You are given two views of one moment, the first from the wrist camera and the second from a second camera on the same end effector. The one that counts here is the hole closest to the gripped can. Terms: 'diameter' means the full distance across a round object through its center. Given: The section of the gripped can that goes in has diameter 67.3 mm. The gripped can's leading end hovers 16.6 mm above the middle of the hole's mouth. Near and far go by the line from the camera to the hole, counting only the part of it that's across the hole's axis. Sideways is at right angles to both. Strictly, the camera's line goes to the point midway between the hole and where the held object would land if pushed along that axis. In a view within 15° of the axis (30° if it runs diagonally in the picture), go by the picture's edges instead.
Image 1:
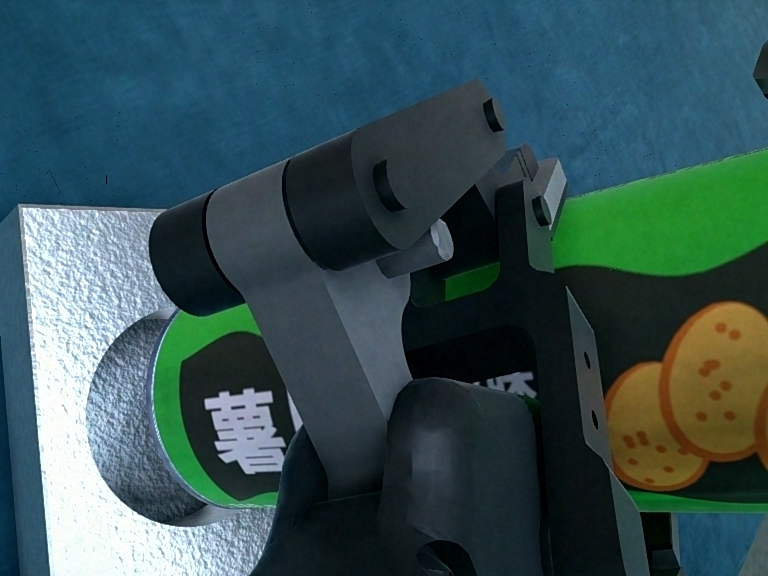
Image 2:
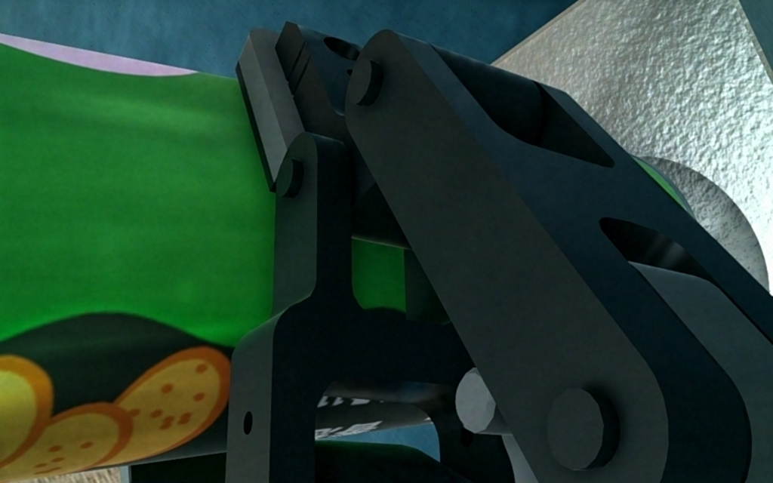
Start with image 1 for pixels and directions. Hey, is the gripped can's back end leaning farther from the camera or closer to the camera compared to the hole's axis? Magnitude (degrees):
13° farther
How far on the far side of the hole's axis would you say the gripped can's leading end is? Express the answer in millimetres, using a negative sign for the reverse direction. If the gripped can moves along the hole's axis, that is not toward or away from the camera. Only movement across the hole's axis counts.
6.7
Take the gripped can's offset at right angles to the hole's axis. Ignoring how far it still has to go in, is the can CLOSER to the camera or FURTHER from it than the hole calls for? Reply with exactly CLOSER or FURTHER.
FURTHER
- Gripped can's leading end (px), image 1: x=240, y=394
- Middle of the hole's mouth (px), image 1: x=197, y=412
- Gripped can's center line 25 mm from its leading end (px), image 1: x=299, y=386
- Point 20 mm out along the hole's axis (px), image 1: x=227, y=408
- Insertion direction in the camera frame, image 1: [-0.62, 0.19, 0.76]
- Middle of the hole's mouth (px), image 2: x=642, y=279
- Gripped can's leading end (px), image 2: x=589, y=273
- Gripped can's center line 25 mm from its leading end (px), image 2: x=529, y=272
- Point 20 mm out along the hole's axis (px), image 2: x=603, y=295
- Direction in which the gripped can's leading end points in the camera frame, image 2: [0.77, 0.04, 0.64]
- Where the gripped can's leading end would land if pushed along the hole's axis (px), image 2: x=622, y=261
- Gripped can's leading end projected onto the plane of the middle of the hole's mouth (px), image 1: x=215, y=398
